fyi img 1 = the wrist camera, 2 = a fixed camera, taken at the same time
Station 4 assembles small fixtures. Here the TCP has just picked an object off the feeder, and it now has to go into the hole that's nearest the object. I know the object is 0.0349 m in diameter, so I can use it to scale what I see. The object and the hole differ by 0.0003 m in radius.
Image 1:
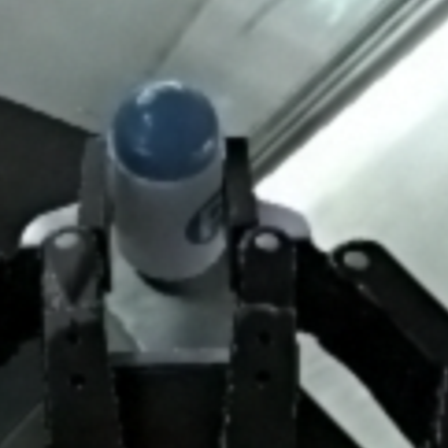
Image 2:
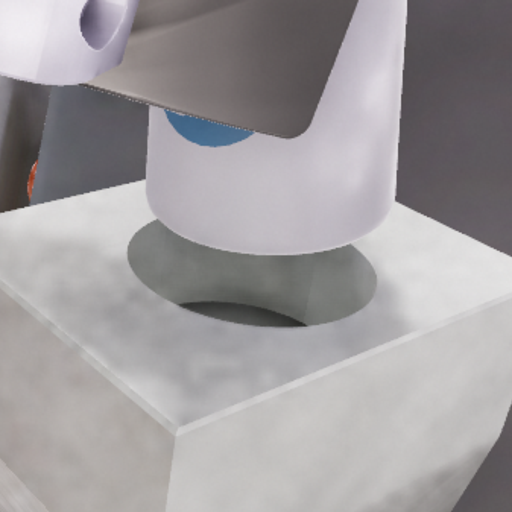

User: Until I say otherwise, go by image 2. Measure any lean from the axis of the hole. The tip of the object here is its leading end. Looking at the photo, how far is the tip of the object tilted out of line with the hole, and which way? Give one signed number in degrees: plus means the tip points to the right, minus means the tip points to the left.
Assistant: 6°
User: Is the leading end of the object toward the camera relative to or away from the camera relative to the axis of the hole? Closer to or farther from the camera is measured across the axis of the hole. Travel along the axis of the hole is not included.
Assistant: away
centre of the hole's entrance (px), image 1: (187, 248)
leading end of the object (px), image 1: (171, 231)
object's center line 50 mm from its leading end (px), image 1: (166, 126)
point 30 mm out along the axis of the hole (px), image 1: (188, 185)
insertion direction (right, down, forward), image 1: [-0.01, 0.69, 0.72]
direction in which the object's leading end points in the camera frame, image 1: [0.00, 0.62, 0.79]
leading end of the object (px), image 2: (266, 207)
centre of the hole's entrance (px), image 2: (250, 261)
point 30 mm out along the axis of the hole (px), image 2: (285, 53)
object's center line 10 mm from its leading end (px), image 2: (270, 141)
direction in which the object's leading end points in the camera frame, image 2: [0.04, 0.86, 0.51]
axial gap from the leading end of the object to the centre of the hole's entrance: 6.3 mm
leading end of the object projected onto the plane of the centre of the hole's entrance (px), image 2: (260, 246)
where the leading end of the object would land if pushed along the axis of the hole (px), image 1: (171, 244)
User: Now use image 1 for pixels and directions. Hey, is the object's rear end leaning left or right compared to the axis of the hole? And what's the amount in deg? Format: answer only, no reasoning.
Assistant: left, 1°
